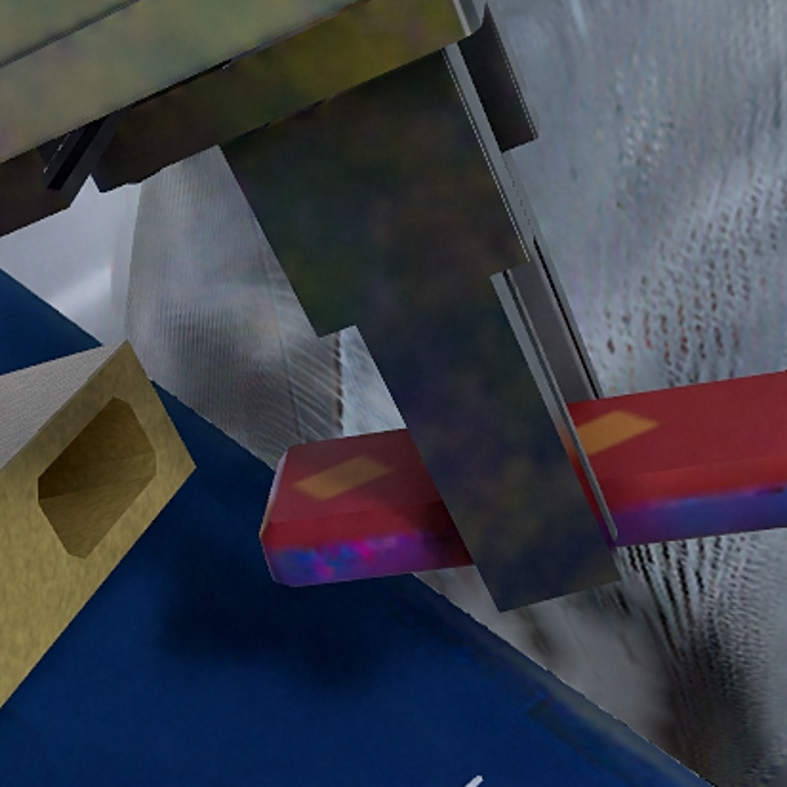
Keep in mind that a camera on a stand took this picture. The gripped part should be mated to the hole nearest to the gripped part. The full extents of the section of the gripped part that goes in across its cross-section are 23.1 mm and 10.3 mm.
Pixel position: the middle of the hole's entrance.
(99, 476)

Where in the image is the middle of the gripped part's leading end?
(274, 516)

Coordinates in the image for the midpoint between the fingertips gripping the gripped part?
(558, 508)

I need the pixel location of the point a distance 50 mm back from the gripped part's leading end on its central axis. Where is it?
(660, 464)

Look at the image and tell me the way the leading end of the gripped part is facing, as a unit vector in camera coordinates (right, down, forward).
[-0.94, 0.11, 0.32]

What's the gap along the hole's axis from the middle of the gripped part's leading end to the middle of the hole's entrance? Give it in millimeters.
25.9 mm

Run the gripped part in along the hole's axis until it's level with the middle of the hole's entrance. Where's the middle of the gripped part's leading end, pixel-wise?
(129, 543)

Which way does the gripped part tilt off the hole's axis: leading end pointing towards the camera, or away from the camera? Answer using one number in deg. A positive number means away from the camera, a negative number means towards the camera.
-20

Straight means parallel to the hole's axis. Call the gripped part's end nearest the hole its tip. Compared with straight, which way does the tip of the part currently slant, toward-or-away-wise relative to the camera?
Toward the camera

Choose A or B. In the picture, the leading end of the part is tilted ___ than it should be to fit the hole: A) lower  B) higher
B

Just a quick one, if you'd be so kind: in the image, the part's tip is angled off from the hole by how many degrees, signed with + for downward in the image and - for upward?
-3°

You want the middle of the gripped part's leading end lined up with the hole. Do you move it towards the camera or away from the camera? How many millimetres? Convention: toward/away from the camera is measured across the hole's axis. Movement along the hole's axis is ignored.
towards, 3.6 mm

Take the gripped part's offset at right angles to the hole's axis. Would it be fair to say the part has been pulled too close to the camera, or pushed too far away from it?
pushed

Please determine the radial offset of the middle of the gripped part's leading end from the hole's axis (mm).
10.9 mm
